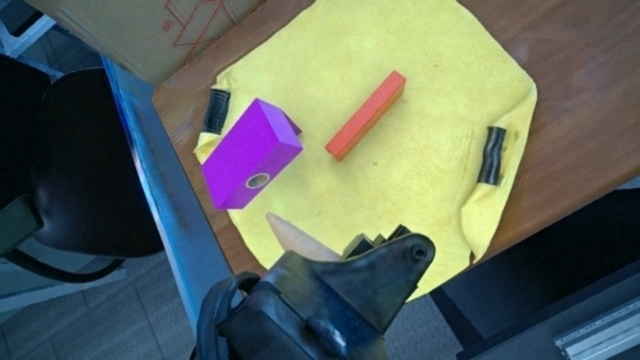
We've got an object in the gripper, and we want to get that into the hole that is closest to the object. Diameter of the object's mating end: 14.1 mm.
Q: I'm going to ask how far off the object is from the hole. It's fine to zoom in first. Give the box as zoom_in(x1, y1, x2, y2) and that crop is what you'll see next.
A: zoom_in(190, 160, 350, 320)
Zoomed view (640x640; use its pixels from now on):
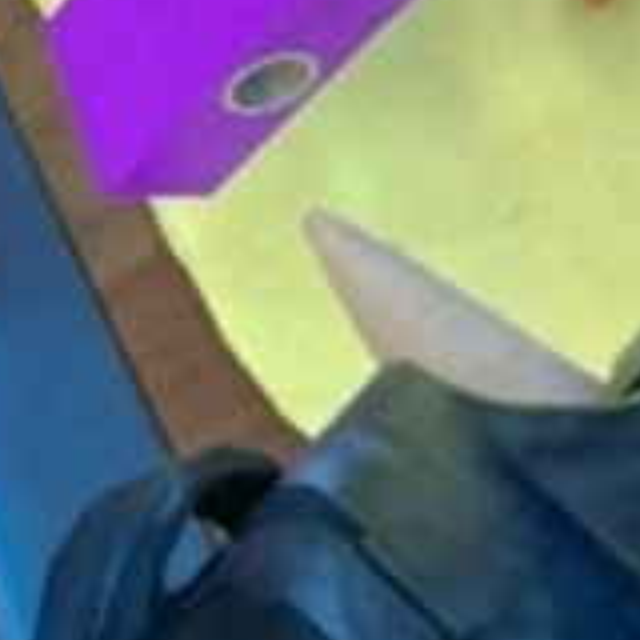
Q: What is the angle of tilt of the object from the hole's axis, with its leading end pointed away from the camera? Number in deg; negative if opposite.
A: 1
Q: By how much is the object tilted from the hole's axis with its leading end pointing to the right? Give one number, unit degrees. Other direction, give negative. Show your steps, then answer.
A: Leading end at [308, 214]
30 mm back along its center line: [429, 342]
If it were straight, that would be at [379, 377]
The difference has a component of 59.8 px to the right
At about 6.53 px/mm, that's 59.8 / 6.53 = 9.2 mm
Its tail end leans asin(9.2 / 30) = 18° that way, so its leading end points to the left
Answer: -18
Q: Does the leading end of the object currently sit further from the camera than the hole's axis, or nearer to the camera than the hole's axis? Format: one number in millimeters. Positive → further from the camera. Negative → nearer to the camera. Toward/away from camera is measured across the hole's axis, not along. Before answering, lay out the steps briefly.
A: Leading end at [308, 214], hole at [271, 84]
Gap along the axis ≈ 27.5 mm
Pushed straight in, it lands at [251, 83]
Its miss has a component of 8.5 px nearer to the camera
Scale that way ≈ 2.8 px/mm
Offset = 8.5 / 2.8 = 3.0 mm
Answer: -3.0
